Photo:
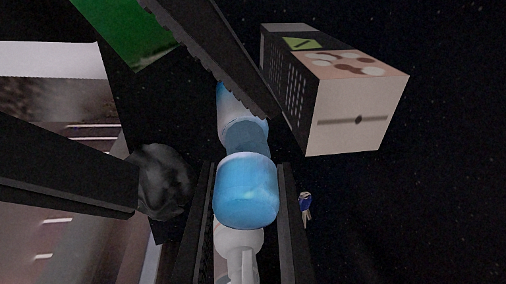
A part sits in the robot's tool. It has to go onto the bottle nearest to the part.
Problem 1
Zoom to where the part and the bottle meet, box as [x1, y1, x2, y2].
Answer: [170, 80, 350, 260]
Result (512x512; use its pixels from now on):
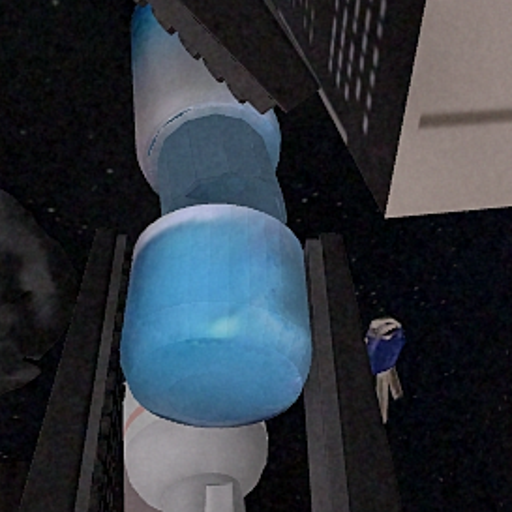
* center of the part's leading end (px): (218, 264)
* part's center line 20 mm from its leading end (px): (216, 341)
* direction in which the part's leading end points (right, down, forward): [0.00, -0.67, 0.74]
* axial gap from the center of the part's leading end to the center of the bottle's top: 22.8 mm
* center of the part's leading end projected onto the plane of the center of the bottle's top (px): (206, 202)
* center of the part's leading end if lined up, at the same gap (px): (239, 286)
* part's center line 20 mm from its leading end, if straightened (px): (231, 334)
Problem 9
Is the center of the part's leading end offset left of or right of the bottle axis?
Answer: left
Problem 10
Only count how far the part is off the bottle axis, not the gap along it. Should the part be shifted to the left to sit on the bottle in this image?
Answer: No
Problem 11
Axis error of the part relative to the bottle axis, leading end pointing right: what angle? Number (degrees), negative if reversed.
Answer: 9.4
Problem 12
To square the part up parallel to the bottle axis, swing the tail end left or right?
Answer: right
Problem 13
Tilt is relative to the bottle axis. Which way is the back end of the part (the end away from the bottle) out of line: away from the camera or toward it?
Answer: Away from the camera
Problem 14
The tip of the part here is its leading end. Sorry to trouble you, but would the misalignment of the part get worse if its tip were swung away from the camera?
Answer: No
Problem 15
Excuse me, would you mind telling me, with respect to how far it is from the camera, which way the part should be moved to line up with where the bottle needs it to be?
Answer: Farther from the camera
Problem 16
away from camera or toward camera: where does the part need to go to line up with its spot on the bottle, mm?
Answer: away from camera, 8.4 mm
